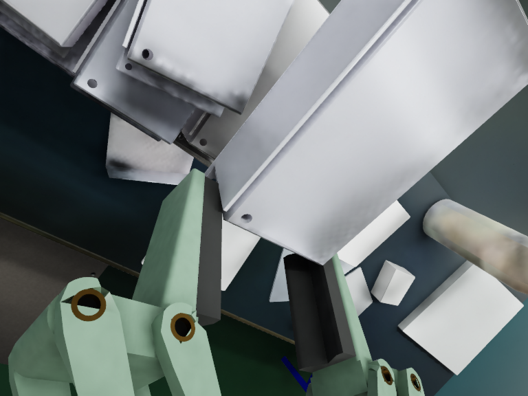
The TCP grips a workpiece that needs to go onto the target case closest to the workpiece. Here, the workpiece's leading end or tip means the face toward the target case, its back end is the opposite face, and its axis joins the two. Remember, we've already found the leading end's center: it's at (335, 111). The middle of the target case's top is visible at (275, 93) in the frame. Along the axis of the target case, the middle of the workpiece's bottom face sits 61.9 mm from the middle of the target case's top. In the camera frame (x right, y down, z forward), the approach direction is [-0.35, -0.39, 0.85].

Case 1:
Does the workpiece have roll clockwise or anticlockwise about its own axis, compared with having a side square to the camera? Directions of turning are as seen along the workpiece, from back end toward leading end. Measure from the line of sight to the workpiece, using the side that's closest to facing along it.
anticlockwise
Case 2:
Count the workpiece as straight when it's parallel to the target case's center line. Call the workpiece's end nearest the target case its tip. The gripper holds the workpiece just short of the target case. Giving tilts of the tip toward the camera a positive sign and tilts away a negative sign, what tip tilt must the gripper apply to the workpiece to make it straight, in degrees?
+4°
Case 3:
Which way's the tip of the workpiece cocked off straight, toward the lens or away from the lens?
Away
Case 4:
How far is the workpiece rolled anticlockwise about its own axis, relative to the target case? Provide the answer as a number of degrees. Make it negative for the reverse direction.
2
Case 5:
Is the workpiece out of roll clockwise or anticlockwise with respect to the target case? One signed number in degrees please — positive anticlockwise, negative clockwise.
2
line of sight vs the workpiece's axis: 33°
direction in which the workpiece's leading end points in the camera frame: [-0.21, -0.60, 0.78]
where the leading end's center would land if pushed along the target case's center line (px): (275, 92)
